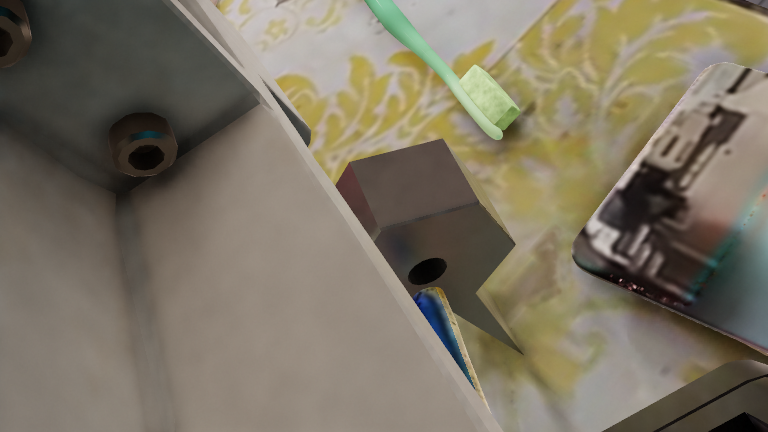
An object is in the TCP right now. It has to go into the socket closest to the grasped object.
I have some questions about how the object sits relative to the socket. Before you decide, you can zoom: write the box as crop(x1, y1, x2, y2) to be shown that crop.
crop(340, 220, 490, 370)
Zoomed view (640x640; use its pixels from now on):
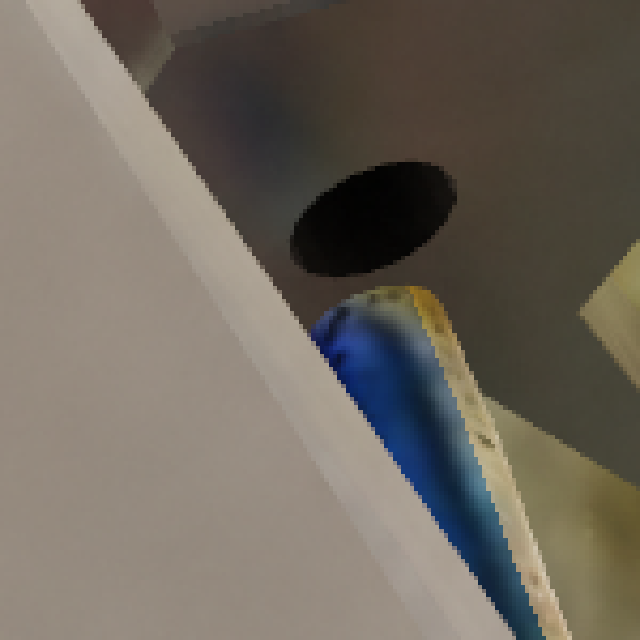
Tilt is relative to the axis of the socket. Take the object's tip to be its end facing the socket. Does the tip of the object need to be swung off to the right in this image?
No.
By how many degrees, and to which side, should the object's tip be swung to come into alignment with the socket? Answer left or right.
3 degrees, left
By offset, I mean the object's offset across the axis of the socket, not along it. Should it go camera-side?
Yes.
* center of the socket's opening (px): (373, 220)
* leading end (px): (373, 328)
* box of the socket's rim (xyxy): [290, 160, 455, 278]
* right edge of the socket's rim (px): (455, 181)
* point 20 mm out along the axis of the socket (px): (512, 511)
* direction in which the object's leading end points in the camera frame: [-0.27, -0.74, 0.61]
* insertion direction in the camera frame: [-0.33, -0.72, 0.61]
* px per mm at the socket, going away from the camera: 9.7
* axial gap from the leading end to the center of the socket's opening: 5.2 mm
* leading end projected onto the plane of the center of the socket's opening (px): (340, 256)
